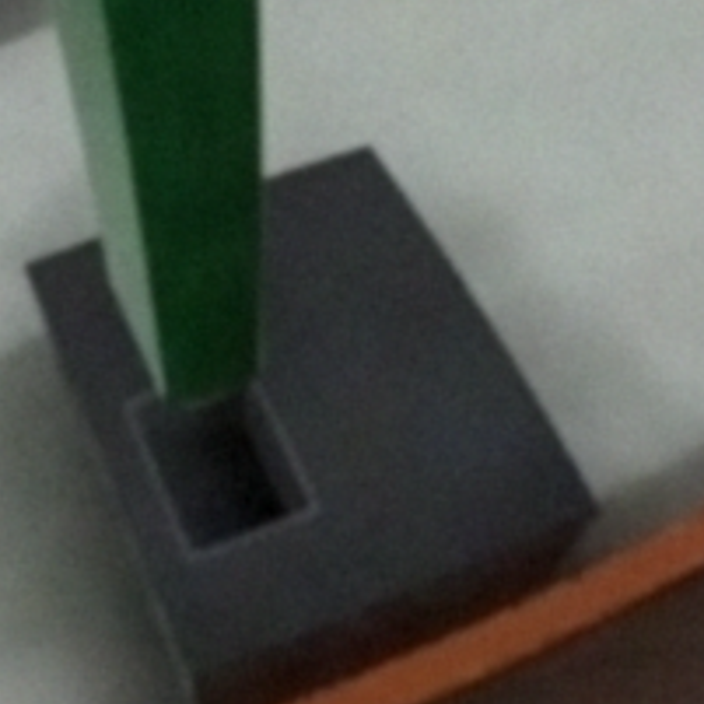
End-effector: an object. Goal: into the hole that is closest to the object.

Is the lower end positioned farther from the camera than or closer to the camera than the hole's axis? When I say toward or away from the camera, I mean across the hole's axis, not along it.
closer

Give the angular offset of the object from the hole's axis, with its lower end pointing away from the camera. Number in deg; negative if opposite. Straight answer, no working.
-1
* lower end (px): (188,367)
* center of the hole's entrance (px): (218,455)
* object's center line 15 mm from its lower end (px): (172,217)
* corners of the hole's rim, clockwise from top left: (129,407), (242,364), (312,507), (191,554)
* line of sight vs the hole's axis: 26°
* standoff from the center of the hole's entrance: 21 mm
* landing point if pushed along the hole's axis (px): (202,497)
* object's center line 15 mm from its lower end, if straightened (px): (170,219)
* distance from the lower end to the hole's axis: 4 mm
